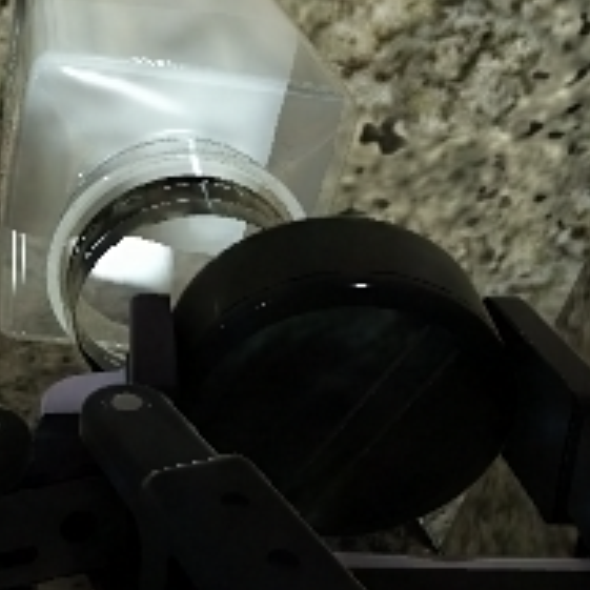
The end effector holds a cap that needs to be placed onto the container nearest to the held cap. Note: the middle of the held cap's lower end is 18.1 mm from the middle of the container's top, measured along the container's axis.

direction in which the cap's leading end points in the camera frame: [0.04, -0.54, 0.84]
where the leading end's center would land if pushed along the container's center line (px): [295, 289]
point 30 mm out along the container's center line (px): [220, 424]
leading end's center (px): [320, 347]

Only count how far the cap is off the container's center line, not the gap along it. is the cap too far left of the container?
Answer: no
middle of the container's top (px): [192, 318]

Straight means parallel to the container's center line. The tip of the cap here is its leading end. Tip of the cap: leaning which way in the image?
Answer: Right

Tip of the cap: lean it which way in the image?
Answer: Left
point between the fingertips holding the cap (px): [317, 334]
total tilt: 7°
